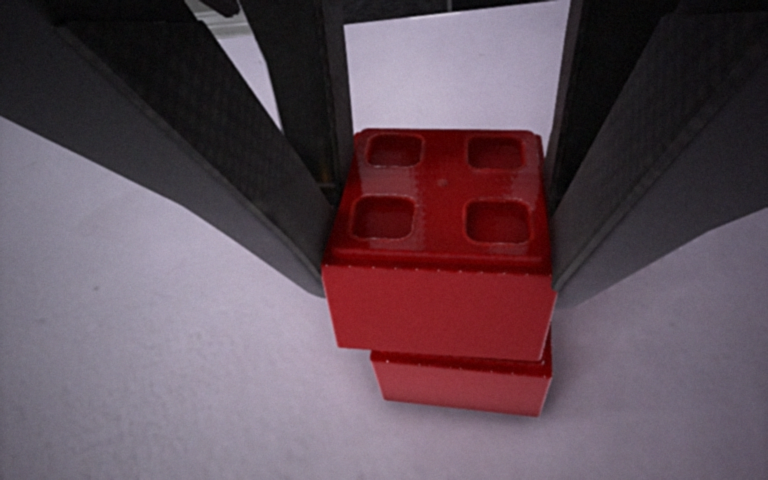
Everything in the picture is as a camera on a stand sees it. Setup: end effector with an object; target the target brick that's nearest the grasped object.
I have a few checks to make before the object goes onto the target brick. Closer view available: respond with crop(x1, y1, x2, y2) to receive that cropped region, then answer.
crop(240, 130, 590, 480)
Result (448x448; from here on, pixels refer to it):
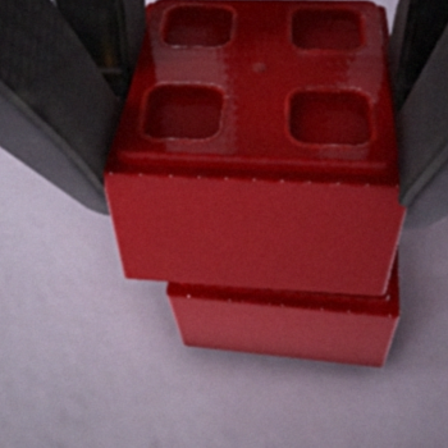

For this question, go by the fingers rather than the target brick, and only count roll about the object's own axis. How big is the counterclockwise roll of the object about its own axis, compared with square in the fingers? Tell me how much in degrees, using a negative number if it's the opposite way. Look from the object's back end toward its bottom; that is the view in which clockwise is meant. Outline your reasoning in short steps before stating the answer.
Across its bottom, its midline runs from (143, 183) to (375, 195)
Square in the fingers, that would run from (144, 180) to (375, 198)
So it's rolled about 2° counterclockwise
Answer: 2

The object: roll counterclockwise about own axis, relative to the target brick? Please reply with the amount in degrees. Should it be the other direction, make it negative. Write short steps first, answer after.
Across its bottom, its midline runs from (143, 183) to (375, 195)
Matched to the target brick, that would run from (144, 179) to (375, 199)
So it's rolled about 3° counterclockwise
Answer: 3

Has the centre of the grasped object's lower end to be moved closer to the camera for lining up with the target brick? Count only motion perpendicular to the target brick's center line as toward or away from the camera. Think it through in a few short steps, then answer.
Bottom at (256, 189), target brick at (286, 199)
Gap along the axis ≈ 6.7 mm
Pushed straight on, it lands at (258, 215)
Its miss has a component of 15.0 px closer to the camera
Scale that way ≈ 6.0 px/mm
Offset = 15.0 / 6.0 = 2.5 mm
Answer: No

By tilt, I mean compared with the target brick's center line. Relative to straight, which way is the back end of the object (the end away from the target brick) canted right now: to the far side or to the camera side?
Far side

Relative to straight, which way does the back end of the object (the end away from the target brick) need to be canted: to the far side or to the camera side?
Camera side

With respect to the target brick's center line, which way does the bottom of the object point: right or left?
Left

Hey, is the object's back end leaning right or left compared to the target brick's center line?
Right

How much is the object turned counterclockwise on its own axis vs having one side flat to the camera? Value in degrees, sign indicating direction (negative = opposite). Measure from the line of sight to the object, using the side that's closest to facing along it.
-2

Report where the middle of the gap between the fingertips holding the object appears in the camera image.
(256, 182)

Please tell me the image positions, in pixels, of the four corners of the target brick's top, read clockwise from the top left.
(202, 117), (388, 126), (391, 302), (173, 281)

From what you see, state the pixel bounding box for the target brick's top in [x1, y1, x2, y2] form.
[173, 117, 391, 302]

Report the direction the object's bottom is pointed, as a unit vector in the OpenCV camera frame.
[0.06, 0.71, 0.70]

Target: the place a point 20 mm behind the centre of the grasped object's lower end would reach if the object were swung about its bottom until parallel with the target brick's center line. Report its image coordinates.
(249, 91)

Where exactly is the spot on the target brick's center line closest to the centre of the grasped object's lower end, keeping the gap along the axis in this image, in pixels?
(286, 173)
